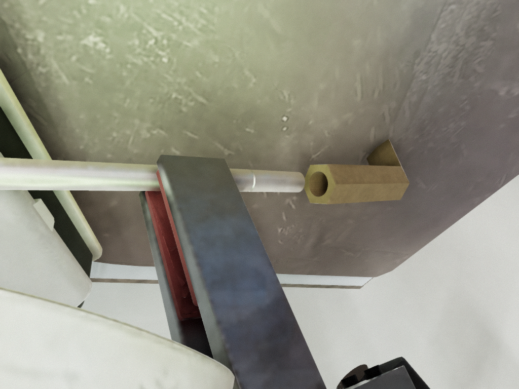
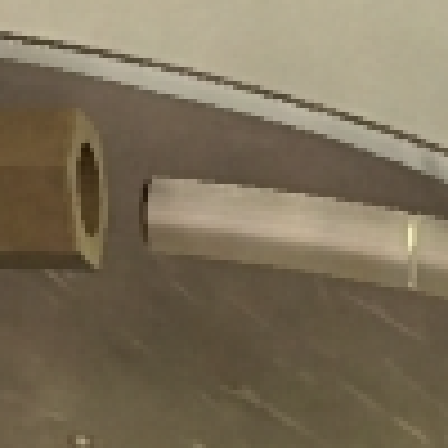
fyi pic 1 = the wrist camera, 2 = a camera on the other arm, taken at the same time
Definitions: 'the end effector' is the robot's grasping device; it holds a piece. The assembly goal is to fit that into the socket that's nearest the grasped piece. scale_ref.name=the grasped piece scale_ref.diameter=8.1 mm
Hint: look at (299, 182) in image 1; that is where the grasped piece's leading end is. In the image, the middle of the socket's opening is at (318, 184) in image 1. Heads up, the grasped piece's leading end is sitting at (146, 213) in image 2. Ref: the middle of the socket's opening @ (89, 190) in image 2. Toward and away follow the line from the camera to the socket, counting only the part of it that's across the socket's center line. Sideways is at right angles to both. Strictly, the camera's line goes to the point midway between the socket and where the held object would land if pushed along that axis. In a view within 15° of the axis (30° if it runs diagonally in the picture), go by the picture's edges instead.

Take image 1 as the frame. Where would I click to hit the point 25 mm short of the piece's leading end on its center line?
(248, 180)
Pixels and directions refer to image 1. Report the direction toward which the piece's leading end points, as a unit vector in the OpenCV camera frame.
[0.79, 0.00, 0.61]
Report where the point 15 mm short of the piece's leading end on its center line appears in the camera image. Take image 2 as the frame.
(302, 232)
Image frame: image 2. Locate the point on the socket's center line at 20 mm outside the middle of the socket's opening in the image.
(307, 206)
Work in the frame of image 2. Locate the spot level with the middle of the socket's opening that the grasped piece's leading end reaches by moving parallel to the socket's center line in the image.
(102, 211)
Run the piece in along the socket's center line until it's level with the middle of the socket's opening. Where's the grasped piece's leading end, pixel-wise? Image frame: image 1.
(306, 182)
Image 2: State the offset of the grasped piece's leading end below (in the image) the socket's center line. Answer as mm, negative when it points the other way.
+2
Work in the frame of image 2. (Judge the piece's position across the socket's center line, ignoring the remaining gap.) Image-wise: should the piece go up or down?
Up
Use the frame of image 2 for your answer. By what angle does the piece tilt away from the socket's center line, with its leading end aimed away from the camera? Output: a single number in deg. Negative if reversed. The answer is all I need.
-1
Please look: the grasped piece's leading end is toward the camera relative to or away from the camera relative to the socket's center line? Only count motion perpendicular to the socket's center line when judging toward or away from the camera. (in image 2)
away
